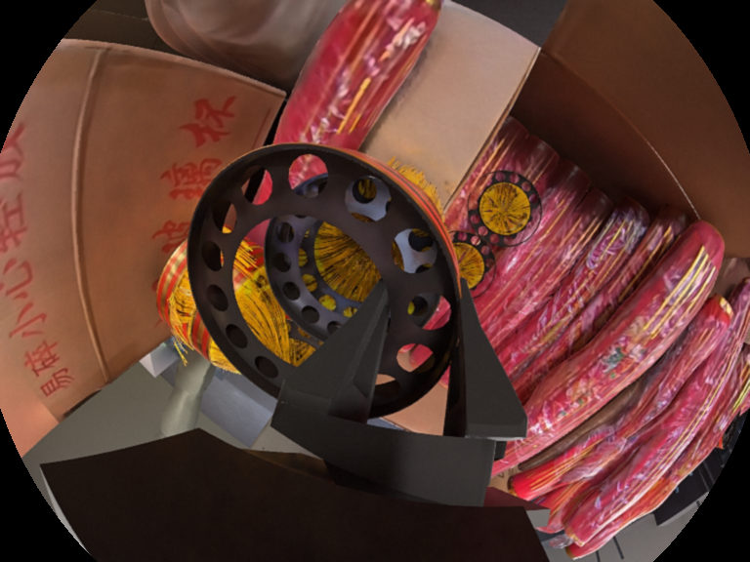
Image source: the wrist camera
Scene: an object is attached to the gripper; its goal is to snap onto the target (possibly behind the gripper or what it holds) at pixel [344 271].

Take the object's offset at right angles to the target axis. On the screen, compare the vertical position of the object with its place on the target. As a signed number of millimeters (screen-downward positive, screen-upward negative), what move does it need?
+13.6 mm

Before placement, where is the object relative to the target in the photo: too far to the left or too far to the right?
It's too far to the right.
